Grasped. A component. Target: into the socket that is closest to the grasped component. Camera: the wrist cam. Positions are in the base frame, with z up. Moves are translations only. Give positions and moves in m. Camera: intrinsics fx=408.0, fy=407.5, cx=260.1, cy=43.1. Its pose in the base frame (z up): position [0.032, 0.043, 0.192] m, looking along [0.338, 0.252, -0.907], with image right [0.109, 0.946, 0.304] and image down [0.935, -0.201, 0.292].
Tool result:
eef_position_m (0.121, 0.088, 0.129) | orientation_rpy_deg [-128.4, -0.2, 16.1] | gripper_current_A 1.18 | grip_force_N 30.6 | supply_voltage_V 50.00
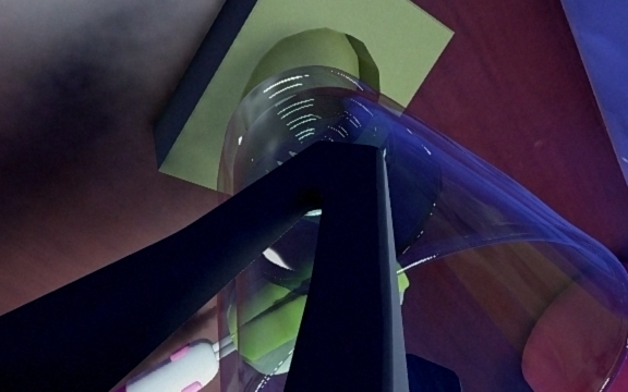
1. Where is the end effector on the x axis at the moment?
0.121 m
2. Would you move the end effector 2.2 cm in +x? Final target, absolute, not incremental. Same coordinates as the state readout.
(0.143, 0.088, 0.129)
